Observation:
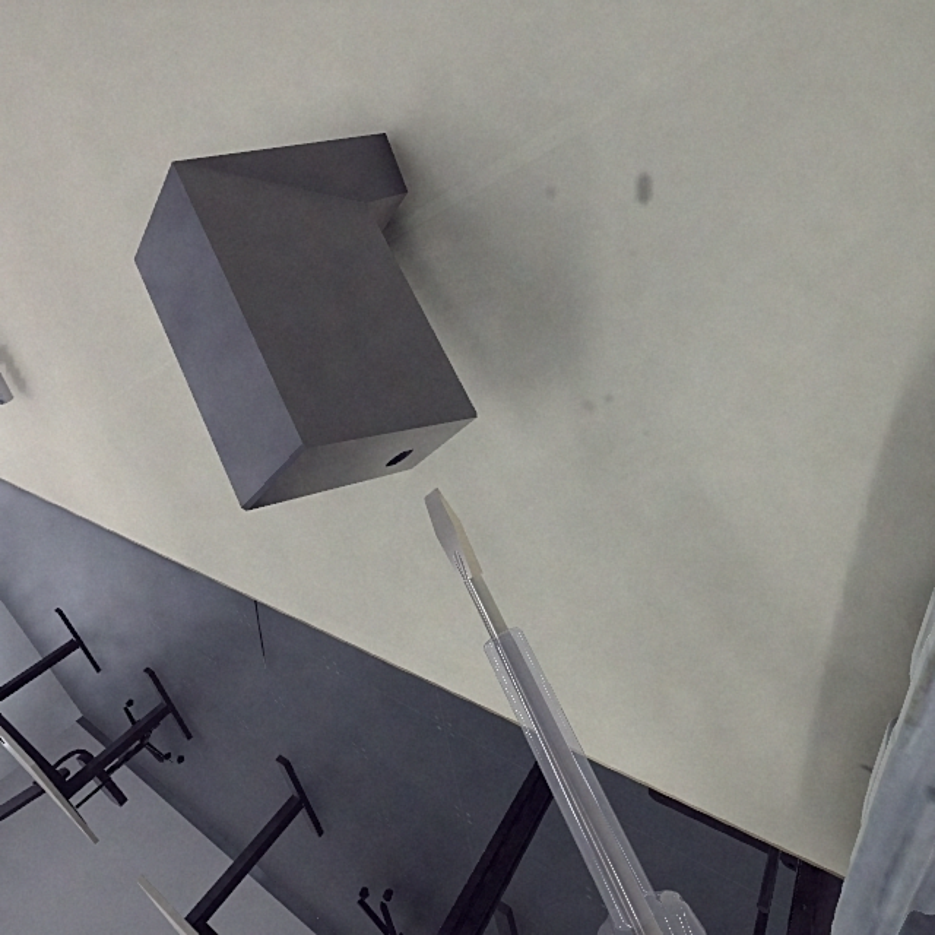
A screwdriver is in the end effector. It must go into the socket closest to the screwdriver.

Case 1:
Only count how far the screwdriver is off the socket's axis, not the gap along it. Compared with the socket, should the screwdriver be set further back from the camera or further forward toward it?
Further forward
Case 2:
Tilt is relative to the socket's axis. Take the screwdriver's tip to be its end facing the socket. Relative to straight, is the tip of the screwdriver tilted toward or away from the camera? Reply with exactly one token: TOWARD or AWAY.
AWAY
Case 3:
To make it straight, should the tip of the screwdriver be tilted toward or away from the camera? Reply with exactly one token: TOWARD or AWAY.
TOWARD
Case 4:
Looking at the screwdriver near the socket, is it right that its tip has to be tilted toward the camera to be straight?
Yes
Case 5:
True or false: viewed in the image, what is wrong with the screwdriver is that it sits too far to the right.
True
